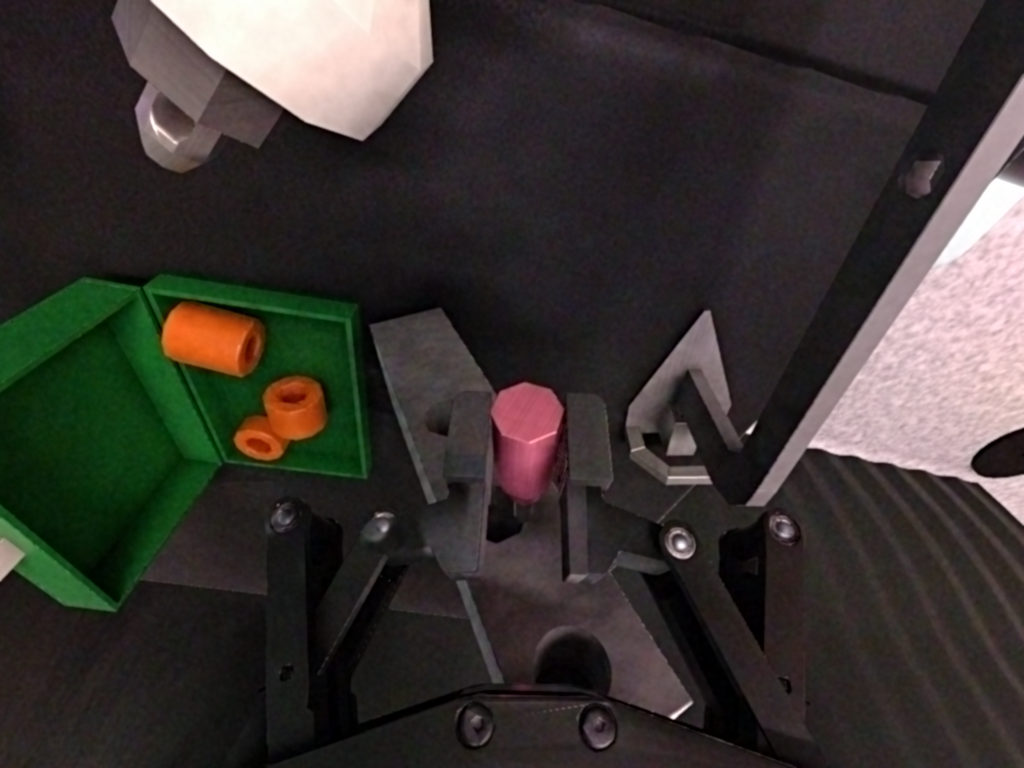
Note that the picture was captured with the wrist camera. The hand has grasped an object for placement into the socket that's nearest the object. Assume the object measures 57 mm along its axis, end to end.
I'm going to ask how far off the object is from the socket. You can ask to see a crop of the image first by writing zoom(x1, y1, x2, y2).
zoom(410, 380, 620, 590)
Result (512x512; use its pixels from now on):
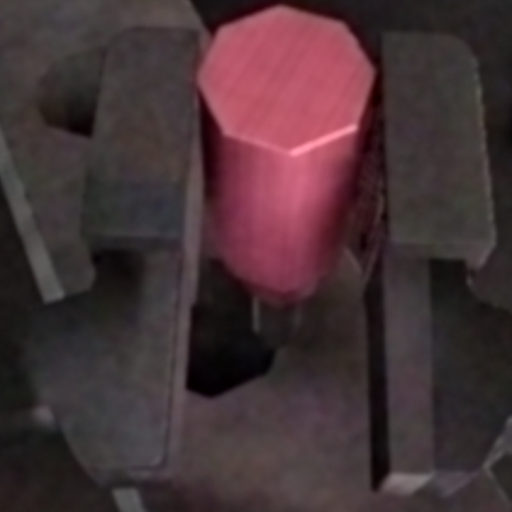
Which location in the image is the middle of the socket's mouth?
(209, 323)
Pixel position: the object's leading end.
(276, 339)
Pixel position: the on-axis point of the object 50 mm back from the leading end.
(283, 121)
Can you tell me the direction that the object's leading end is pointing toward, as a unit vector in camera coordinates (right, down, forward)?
[0.01, 0.63, 0.78]
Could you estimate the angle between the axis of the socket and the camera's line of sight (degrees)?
31.1°
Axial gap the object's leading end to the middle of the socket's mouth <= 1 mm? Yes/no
Yes
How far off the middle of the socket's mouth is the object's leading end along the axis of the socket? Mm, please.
1 mm
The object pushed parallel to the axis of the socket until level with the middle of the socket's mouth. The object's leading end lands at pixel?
(276, 343)
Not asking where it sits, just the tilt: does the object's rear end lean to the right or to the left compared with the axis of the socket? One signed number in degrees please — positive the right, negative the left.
0.1
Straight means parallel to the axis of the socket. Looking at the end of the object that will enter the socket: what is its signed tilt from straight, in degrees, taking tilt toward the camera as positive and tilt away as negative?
-8.8°
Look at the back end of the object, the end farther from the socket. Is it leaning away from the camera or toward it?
Toward it
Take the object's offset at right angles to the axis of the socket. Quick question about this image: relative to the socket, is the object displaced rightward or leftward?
It's displaced rightward.
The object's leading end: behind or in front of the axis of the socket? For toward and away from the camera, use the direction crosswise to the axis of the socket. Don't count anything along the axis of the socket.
In front
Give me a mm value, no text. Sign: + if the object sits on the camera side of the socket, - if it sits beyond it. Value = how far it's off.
3
